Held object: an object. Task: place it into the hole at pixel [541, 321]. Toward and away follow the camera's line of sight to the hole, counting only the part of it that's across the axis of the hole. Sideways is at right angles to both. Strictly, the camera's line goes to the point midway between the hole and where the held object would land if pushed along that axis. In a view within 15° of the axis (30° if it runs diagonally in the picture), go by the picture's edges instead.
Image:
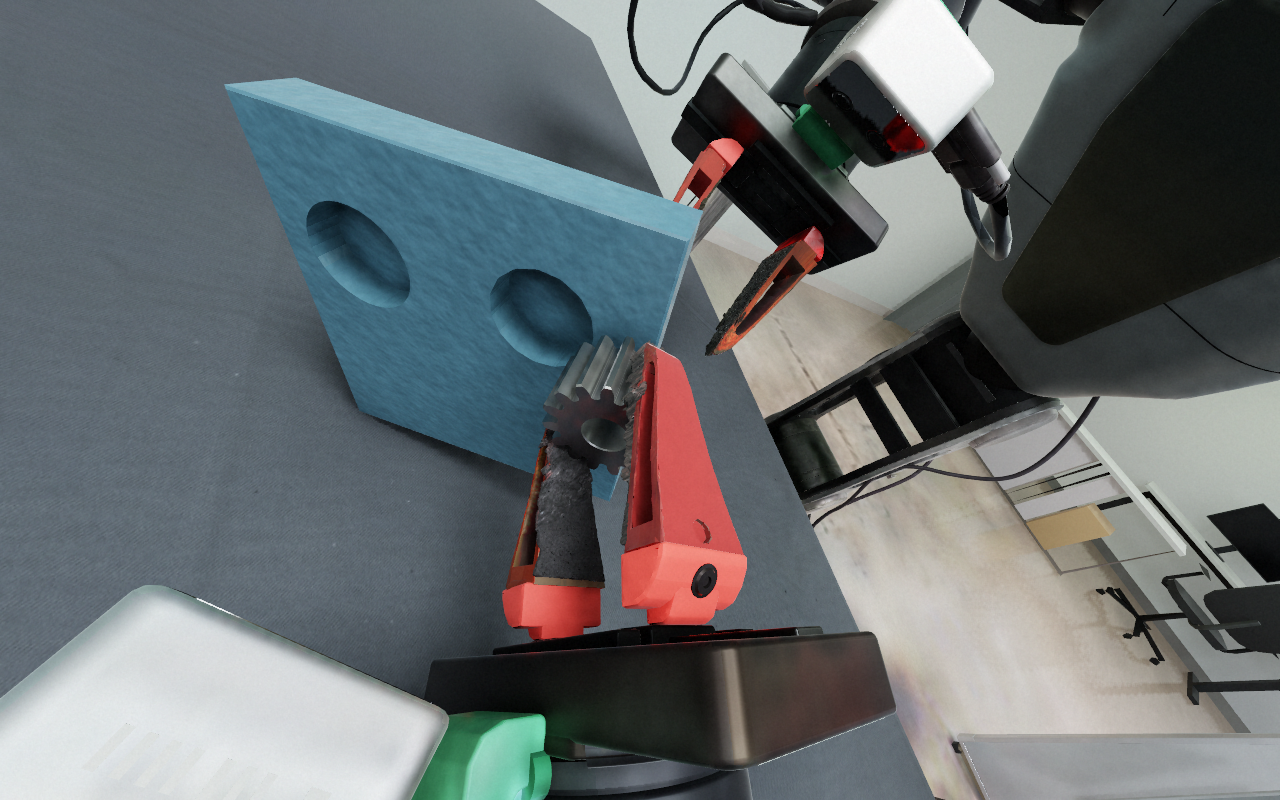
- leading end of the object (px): x=624, y=383
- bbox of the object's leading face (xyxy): [568, 334, 683, 423]
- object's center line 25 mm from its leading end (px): x=605, y=434
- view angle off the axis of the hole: 42°
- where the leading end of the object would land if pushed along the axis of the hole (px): x=636, y=358
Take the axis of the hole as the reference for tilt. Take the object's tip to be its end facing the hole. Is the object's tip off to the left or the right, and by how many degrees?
The left, 3°
